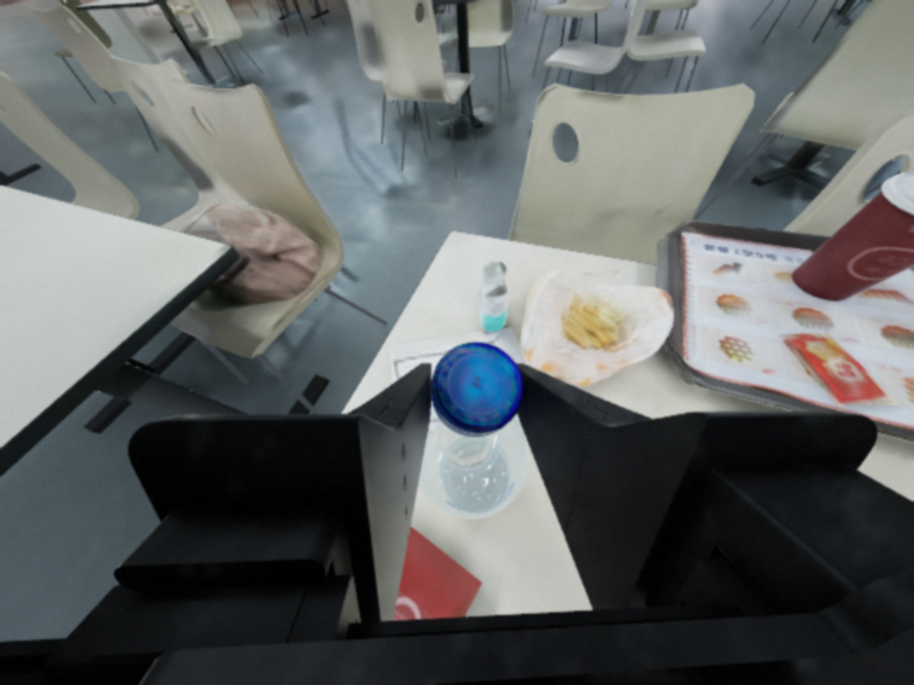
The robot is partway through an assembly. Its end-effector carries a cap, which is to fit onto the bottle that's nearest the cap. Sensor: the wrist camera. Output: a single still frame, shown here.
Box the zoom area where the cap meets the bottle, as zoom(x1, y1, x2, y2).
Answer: zoom(390, 330, 560, 500)
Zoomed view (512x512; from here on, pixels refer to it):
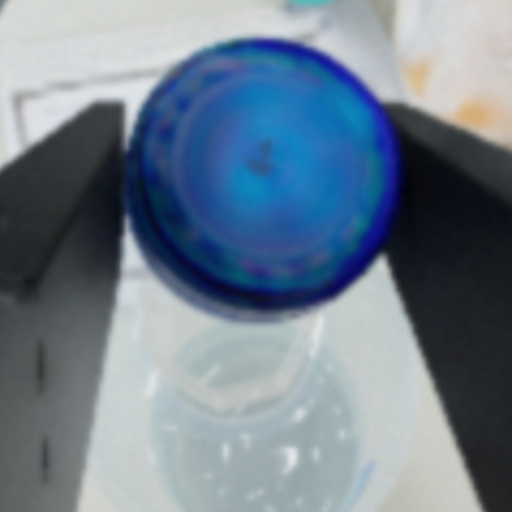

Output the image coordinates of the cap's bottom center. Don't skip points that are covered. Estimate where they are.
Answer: (250, 192)

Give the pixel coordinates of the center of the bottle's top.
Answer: (227, 302)

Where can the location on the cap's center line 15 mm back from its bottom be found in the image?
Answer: (267, 163)

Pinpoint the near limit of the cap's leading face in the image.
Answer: (271, 323)

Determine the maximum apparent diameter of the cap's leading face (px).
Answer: 255 px

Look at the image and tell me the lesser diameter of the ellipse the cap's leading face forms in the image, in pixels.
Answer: 244 px

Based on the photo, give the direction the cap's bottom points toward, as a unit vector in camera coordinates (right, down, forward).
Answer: [-0.07, 0.38, 0.92]

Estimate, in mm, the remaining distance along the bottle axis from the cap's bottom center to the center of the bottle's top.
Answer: Unclear from nearly end-on: about 18 to 32 mm. A side view would settle it.

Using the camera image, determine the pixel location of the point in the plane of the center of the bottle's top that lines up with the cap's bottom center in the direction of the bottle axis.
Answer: (256, 251)

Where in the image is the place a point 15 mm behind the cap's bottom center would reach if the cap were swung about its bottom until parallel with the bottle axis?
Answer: (246, 144)

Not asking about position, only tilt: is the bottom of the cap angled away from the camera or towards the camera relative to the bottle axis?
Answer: away

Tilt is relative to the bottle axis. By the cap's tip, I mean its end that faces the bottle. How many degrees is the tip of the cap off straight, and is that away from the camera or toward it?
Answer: 10°, away from the camera

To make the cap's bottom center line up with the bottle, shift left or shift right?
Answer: left

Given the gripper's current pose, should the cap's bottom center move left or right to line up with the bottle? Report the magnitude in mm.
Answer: left, 5.8 mm

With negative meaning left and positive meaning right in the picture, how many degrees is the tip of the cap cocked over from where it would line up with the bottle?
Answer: -8°

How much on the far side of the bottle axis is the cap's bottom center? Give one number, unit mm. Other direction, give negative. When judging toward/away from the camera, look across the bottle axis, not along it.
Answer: +6.9

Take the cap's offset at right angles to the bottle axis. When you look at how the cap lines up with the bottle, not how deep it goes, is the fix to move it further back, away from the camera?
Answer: No
